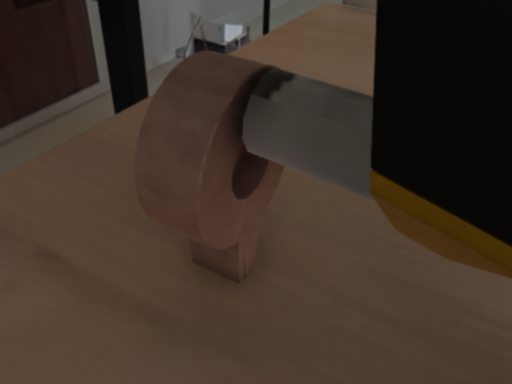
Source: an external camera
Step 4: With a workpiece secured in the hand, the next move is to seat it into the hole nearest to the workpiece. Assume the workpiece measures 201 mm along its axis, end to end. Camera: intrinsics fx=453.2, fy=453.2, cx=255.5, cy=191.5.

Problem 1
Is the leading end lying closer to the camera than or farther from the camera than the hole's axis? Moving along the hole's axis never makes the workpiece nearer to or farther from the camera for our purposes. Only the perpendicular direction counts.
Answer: Closer
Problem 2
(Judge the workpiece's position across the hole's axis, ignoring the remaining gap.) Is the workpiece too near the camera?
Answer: Yes
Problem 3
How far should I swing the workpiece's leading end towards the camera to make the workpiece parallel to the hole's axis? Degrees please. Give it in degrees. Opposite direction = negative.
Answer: 1
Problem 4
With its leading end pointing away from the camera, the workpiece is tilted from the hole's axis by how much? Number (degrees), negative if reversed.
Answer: 1
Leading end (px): [265, 111]
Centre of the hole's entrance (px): [253, 161]
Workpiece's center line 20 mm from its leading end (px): [323, 132]
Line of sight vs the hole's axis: 66°
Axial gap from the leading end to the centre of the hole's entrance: 4.1 mm
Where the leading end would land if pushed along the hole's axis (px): [253, 108]
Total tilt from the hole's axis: 3°
